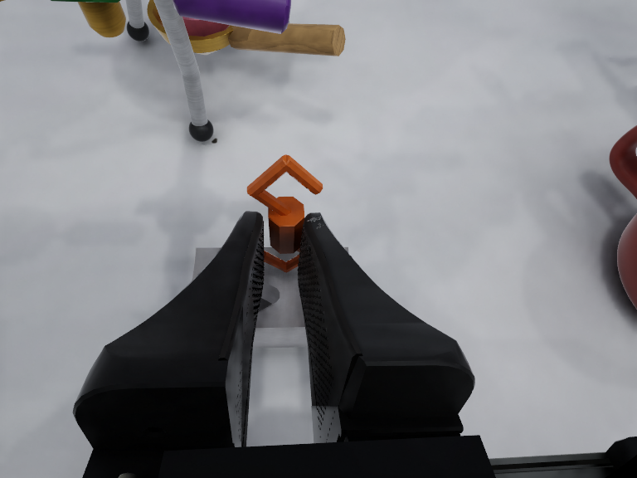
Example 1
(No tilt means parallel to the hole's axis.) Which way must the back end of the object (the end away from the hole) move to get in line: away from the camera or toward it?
Toward it

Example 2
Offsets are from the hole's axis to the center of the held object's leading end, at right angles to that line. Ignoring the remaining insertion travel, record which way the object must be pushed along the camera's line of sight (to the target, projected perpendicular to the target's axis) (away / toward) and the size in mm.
Toward, 7.3 mm

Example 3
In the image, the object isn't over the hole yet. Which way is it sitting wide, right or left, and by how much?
Right, 17.2 mm
